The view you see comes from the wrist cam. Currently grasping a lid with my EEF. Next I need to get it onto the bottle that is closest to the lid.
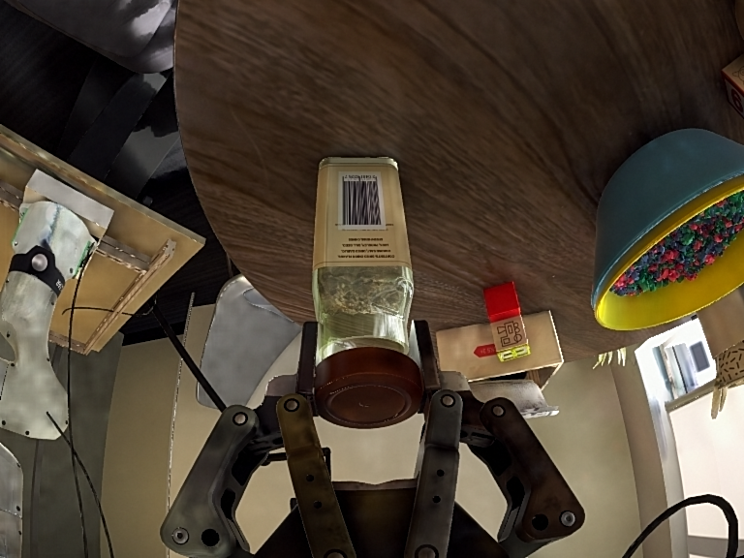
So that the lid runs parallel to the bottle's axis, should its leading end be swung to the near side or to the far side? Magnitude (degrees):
near side, 18°
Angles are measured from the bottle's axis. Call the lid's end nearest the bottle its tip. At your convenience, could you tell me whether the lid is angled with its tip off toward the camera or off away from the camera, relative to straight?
Away
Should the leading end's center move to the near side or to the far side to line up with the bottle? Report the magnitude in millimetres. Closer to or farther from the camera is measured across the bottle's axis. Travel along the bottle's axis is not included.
0 mm
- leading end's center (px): (366,380)
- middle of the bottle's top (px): (364,353)
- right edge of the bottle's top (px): (409,350)
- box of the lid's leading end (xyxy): [312, 346, 420, 406]
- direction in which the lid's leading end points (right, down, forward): [-0.05, -0.65, 0.76]
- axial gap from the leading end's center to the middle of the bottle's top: 12 mm
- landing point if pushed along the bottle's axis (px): (365,353)
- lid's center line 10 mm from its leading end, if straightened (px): (367,403)
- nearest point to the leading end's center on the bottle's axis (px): (365,380)
